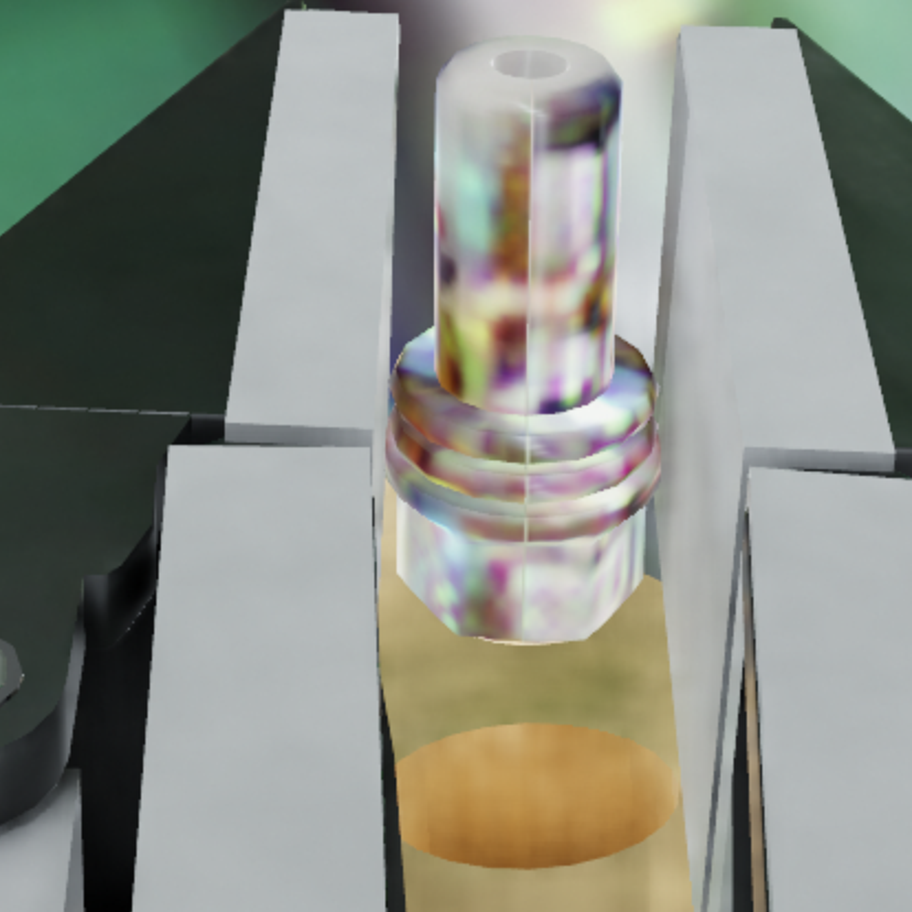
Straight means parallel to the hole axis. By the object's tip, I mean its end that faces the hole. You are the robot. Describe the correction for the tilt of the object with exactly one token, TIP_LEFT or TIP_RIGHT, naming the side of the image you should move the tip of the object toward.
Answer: TIP_RIGHT

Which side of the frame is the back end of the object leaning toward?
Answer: Right

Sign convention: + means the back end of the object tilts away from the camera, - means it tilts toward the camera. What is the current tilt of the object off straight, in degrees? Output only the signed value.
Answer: -10.3

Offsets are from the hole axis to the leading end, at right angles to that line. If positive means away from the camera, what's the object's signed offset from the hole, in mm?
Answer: +5 mm
